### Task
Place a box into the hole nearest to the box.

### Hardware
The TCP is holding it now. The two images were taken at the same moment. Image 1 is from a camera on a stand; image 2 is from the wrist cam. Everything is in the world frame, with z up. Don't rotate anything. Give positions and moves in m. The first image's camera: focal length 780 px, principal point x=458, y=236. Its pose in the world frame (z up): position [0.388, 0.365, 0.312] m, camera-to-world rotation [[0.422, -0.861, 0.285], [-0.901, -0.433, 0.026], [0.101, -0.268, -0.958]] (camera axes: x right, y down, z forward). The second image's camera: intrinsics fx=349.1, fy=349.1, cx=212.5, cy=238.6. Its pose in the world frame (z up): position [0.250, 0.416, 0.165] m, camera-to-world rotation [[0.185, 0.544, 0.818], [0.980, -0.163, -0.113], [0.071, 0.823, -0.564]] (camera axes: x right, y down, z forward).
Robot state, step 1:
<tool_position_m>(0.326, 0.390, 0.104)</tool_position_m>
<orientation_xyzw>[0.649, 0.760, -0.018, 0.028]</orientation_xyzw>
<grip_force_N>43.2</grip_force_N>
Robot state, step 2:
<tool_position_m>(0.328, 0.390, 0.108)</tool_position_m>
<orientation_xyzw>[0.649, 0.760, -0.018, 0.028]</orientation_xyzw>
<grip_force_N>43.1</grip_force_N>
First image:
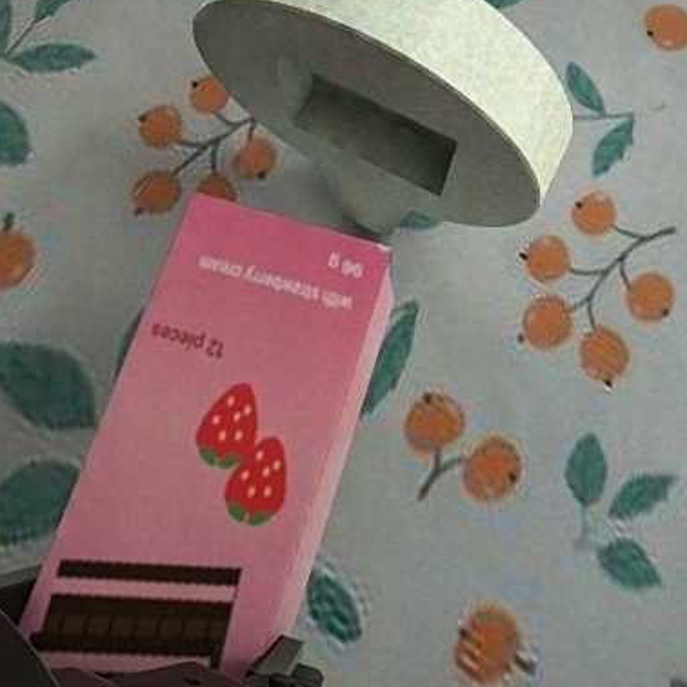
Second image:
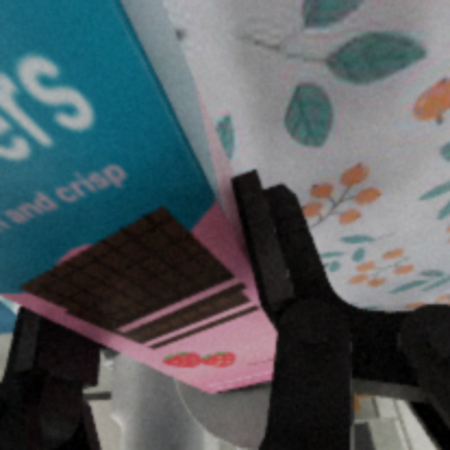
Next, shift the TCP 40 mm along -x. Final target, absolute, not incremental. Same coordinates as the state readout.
(0.288, 0.390, 0.108)
